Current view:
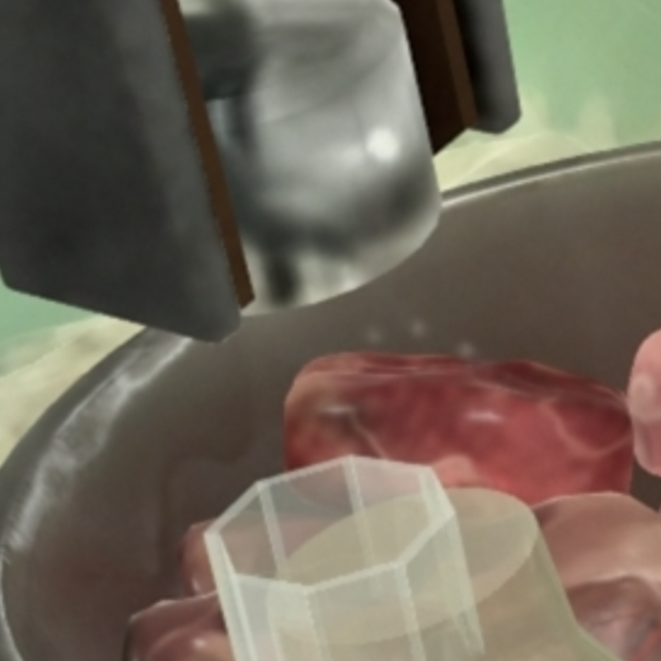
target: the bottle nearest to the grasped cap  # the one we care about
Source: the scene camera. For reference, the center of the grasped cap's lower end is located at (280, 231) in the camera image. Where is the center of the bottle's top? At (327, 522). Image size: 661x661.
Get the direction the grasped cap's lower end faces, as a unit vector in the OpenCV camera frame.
[0.18, 0.85, 0.50]
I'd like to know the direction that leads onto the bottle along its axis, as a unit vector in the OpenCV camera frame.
[0.16, 0.85, 0.50]
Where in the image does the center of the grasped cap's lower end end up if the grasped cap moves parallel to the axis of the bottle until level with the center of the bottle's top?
(350, 532)
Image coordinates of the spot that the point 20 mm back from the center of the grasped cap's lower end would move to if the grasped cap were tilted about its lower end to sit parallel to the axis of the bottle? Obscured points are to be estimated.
(233, 32)
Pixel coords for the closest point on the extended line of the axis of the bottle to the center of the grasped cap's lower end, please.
(256, 222)
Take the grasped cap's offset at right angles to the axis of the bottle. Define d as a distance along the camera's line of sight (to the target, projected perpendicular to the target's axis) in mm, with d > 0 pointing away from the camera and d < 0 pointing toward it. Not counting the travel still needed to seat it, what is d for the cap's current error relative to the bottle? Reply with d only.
-2.9
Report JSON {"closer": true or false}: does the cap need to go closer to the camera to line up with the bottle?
{"closer": false}
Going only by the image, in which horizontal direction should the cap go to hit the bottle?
Leftward
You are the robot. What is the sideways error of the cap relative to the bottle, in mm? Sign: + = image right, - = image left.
+1.9 mm
